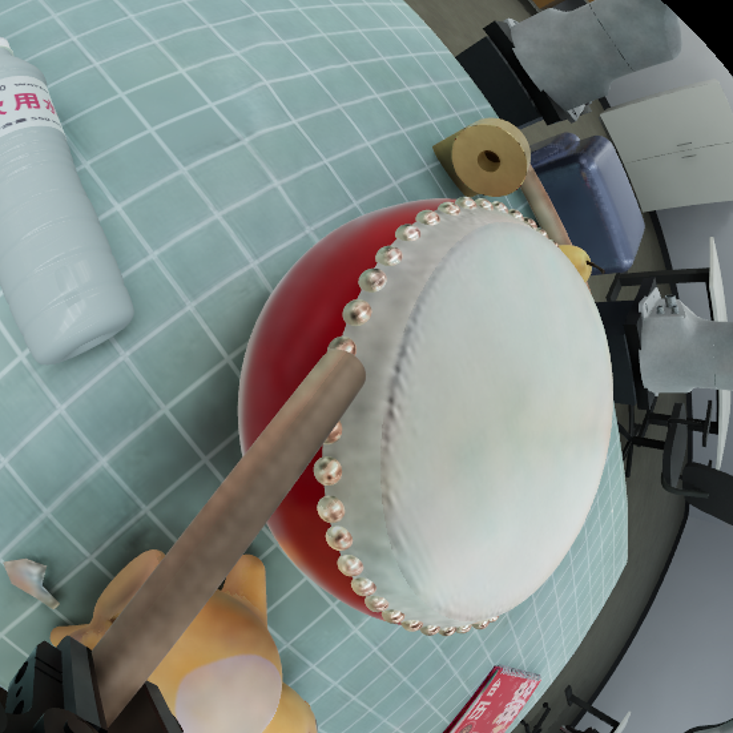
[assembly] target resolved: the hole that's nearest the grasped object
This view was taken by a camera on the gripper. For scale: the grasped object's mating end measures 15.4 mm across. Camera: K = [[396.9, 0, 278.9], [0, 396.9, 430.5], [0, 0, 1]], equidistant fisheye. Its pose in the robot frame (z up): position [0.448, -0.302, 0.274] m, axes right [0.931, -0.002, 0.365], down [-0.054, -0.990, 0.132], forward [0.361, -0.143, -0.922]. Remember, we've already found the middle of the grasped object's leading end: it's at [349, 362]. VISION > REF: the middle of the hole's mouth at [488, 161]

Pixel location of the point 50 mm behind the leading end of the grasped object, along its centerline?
[253, 490]
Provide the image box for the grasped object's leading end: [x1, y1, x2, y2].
[331, 346, 367, 377]
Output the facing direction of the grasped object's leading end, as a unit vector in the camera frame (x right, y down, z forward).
[0.57, -0.74, 0.36]
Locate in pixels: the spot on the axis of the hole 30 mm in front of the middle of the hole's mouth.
[482, 170]
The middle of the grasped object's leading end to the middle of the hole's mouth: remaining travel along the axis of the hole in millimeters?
Can't tell exactly at this size: roughly 211 to 245 mm. A closer look would settle it.
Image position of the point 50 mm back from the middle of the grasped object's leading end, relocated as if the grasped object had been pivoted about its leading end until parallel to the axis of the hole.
[256, 489]
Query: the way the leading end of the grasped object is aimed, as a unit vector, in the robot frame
[0.70, 0.68, -0.22]
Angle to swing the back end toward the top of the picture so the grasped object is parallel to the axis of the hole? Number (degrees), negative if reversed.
2.9
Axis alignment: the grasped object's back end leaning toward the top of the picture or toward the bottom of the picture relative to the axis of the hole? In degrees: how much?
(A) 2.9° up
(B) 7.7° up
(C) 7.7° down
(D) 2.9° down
D
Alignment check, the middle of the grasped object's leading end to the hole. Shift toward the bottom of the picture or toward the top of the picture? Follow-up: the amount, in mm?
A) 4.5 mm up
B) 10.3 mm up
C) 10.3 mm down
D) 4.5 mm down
A
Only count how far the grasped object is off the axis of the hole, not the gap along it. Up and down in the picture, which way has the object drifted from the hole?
Down
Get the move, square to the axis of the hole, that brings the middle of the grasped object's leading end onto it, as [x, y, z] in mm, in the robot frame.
[-1.9, 3.1, 2.8]
